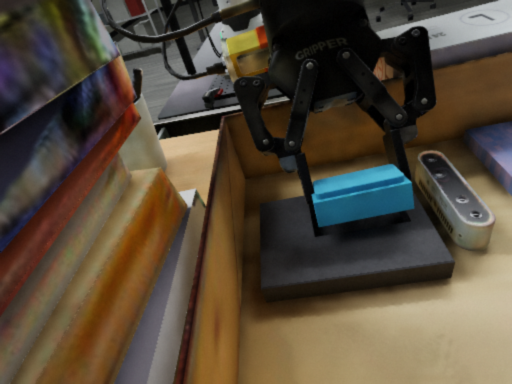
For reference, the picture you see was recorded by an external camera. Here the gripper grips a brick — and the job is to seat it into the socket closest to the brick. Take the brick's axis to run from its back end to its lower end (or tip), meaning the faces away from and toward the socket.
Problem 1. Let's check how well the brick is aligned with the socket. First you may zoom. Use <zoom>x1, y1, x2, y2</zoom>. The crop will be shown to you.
<zoom>270, 130, 500, 360</zoom>
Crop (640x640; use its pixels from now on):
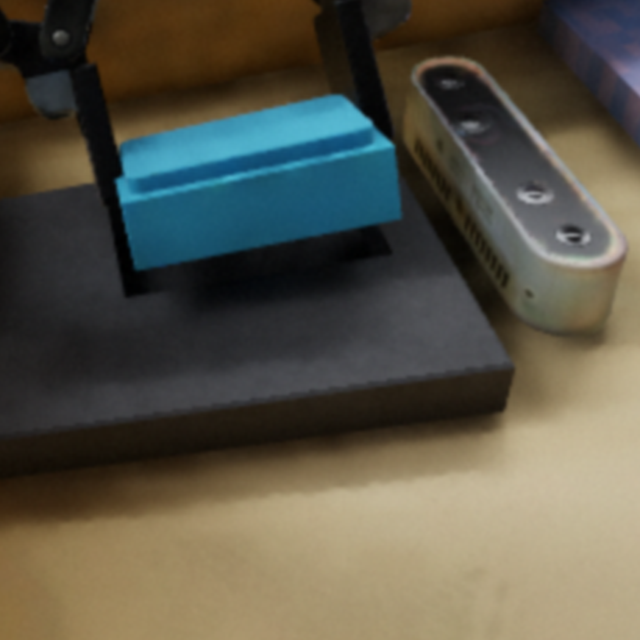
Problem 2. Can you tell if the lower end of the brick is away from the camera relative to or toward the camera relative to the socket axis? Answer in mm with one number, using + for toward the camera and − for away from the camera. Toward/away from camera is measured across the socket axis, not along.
8.3
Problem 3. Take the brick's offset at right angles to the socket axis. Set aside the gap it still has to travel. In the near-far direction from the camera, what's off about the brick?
It's too near the camera.
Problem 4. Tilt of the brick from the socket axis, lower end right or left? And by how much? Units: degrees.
6° right
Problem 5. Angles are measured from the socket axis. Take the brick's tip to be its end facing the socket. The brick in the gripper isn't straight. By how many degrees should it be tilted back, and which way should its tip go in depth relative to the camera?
18°, tip away from the camera
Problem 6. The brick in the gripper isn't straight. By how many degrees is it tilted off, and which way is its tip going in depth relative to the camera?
18°, tip toward the camera
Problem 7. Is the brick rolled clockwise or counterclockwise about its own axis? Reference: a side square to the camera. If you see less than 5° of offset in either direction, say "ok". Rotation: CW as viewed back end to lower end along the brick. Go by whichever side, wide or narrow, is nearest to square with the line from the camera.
Counterclockwise
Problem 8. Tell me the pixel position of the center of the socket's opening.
(239, 227)
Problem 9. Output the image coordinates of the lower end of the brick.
(251, 218)
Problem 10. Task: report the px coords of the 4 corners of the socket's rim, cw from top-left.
(107, 205), (345, 162), (393, 254), (124, 297)
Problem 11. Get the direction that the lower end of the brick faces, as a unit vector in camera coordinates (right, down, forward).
[0.26, 0.90, 0.34]
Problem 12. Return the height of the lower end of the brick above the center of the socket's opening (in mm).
11.7
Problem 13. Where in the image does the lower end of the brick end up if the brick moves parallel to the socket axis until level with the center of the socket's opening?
(252, 249)
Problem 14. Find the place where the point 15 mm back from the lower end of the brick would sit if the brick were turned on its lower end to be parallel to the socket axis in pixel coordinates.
(249, 175)
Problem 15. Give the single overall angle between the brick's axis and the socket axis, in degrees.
19
